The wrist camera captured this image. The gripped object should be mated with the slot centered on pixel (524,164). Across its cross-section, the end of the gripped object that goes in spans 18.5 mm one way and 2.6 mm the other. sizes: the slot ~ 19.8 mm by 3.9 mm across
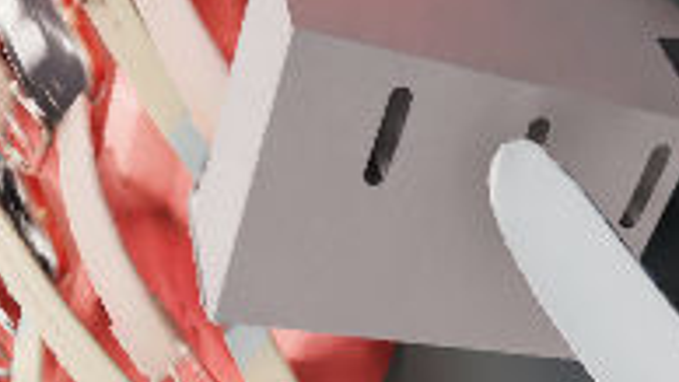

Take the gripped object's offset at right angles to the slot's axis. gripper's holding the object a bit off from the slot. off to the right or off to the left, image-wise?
to the left
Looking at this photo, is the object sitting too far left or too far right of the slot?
It's sitting too far left.
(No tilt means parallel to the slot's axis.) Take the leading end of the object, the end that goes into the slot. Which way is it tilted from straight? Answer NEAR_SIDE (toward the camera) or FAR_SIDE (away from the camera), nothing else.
NEAR_SIDE
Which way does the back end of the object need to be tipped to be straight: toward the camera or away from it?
The back end needs to be tipped toward the camera.
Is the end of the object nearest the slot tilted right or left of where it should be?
left
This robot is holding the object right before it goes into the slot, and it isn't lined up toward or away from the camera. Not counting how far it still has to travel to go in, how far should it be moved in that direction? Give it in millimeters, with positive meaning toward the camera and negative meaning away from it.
-8 mm
